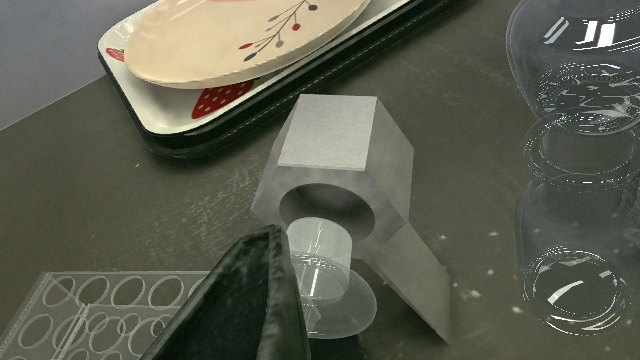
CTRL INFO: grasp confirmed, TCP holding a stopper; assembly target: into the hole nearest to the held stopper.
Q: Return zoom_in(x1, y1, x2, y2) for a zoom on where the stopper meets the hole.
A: zoom_in(220, 110, 450, 340)
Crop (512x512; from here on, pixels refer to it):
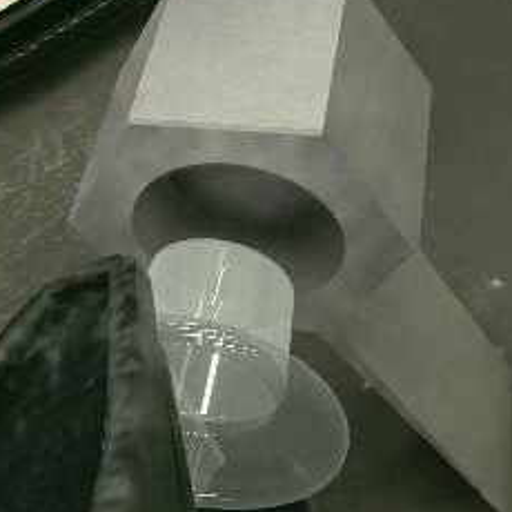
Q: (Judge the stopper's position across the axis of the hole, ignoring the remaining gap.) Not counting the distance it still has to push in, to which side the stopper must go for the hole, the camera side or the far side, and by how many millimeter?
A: To the camera side, 10.0 mm.
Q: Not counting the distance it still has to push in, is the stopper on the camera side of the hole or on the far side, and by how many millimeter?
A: On the far side, 10.0 mm.
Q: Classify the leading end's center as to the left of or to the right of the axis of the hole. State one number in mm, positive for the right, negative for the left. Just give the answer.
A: -0.7
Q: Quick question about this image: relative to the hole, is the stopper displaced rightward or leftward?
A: It's displaced leftward.
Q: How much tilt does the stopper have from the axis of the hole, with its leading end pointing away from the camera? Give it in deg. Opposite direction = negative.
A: 1
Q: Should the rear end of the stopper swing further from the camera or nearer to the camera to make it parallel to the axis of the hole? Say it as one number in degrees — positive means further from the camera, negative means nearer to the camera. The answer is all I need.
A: 1
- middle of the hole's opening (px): (237, 237)
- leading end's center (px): (220, 286)
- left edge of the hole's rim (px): (132, 213)
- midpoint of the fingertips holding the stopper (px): (118, 417)
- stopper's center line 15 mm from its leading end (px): (197, 381)
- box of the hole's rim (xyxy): [131, 162, 345, 301]
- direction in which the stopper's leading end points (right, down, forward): [0.19, -0.71, 0.68]
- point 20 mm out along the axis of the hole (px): (208, 370)
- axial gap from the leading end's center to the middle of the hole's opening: 1.0 mm
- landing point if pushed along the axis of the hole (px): (222, 280)
